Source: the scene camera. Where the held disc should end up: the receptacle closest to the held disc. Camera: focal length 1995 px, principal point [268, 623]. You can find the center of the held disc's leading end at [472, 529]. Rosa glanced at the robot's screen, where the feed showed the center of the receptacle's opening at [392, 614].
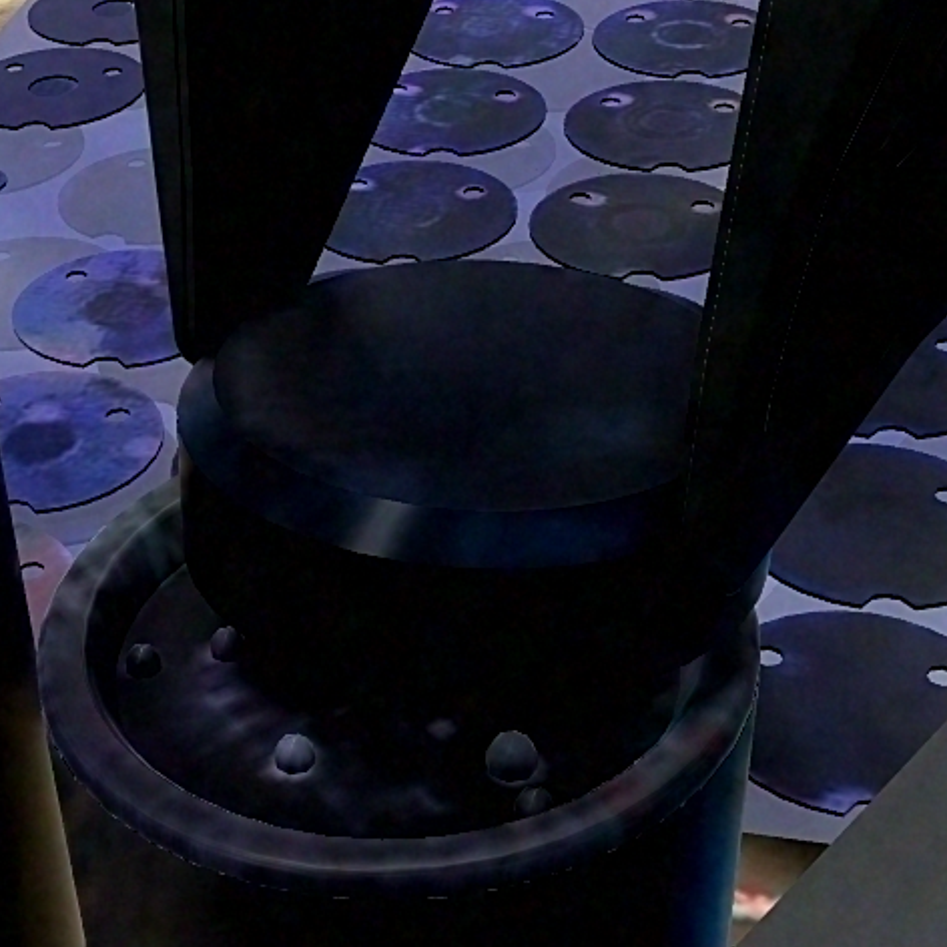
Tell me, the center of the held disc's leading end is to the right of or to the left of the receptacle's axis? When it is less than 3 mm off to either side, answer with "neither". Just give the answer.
Right

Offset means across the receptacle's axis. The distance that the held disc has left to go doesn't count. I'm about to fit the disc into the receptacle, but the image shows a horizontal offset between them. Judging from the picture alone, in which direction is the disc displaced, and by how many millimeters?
Right, 8.2 mm.

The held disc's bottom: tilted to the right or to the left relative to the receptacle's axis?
Left

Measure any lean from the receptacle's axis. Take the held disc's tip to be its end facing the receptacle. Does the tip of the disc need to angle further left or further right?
Further right

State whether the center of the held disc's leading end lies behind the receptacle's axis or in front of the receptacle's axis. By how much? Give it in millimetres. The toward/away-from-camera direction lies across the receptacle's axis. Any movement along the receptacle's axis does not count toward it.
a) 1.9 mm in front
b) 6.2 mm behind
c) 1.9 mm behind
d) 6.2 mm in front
b

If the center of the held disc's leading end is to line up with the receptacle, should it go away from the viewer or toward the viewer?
Toward

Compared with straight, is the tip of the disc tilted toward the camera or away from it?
The tip is tilted 5° toward the camera.

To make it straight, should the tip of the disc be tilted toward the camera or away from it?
The tip should be tilted 5° away from the camera.
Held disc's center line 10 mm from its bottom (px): [477, 442]
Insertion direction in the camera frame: [0.07, 0.78, 0.63]
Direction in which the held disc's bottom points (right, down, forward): [0.01, 0.82, 0.57]
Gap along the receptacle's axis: 5.7 mm
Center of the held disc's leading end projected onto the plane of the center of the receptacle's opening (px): [472, 574]
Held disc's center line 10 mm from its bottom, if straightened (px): [471, 447]
